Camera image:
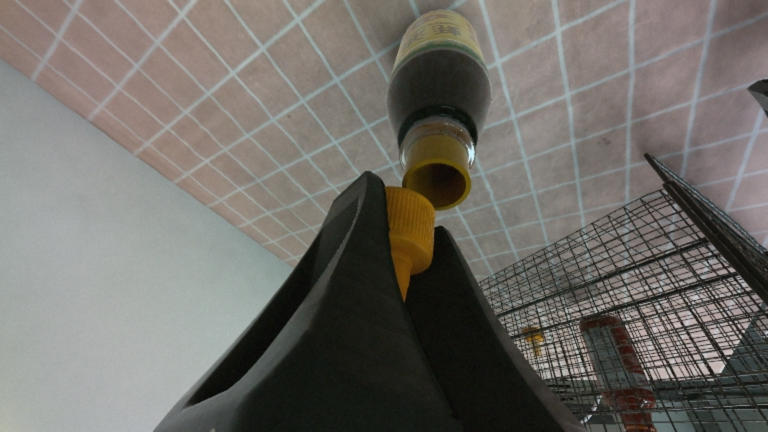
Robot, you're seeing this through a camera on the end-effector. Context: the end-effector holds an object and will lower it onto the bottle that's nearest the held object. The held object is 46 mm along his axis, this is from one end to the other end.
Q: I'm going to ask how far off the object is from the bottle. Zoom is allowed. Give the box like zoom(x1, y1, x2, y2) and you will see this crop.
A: zoom(290, 80, 510, 300)
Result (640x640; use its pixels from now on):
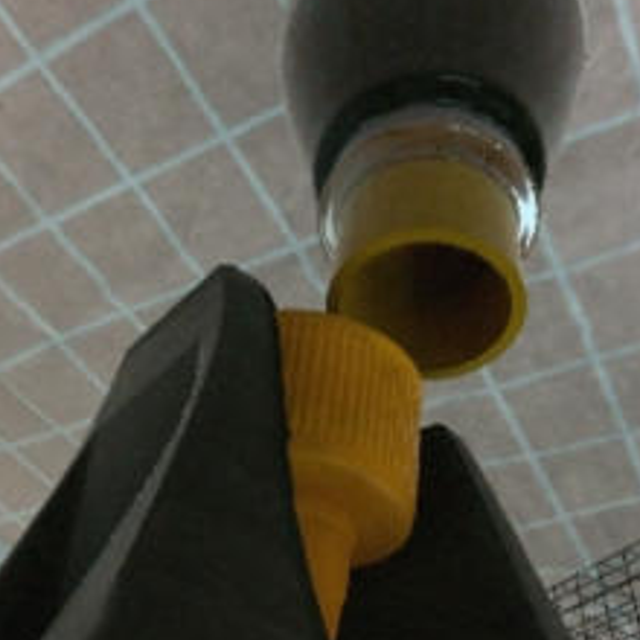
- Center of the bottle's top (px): x=424, y=311
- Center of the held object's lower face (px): x=304, y=388
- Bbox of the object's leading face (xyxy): [188, 306, 423, 453]
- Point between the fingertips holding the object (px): x=292, y=404
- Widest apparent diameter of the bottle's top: 201 px
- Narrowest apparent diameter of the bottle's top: 151 px
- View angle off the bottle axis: 40.8°
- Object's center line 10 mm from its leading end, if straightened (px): x=295, y=446
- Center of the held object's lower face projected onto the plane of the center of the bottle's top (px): x=309, y=354

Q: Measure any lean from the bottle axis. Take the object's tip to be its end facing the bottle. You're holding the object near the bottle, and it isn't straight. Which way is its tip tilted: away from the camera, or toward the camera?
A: toward

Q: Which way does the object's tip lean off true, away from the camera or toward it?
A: Toward

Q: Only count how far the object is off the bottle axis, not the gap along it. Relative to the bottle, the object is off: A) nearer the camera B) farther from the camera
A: B

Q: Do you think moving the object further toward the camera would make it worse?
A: No

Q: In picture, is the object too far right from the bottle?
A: No
